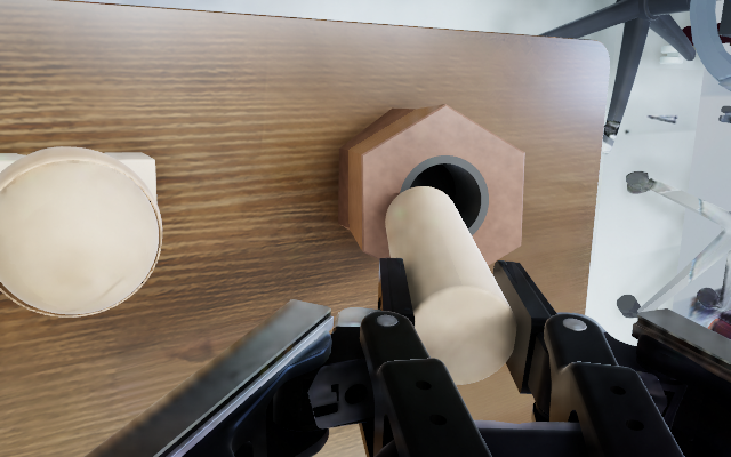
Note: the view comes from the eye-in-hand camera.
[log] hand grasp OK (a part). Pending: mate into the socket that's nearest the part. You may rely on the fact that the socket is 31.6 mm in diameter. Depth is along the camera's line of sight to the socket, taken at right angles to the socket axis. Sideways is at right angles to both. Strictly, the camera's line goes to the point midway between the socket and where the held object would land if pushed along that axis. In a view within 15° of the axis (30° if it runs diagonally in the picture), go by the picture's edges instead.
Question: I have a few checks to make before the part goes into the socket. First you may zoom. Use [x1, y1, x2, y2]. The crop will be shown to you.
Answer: [320, 70, 600, 350]
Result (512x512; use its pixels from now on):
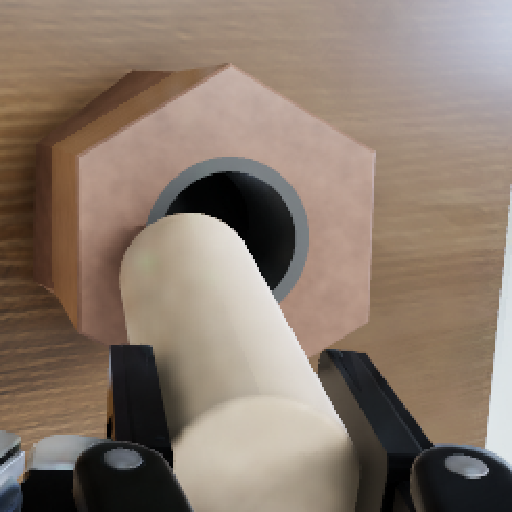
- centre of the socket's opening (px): (227, 241)
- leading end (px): (185, 275)
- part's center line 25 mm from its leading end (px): (199, 317)
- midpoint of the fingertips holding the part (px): (228, 398)
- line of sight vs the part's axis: 21°
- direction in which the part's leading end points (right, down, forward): [-0.02, -0.35, 0.94]
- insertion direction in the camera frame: [-0.13, -0.17, 0.98]
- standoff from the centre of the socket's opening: 4.3 mm
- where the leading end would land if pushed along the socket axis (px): (181, 272)

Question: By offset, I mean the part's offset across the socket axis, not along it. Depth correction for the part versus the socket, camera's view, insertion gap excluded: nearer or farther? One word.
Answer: farther

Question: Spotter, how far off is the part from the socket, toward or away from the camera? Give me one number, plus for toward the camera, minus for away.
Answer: +5.7 mm

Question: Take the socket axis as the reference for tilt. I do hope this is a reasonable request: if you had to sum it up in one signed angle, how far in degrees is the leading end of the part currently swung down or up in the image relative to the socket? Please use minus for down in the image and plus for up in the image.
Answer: +12°

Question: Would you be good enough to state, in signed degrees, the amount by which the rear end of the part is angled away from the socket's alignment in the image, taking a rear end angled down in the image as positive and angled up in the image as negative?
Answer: +12°

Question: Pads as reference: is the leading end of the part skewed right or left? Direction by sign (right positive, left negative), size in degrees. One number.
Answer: 0
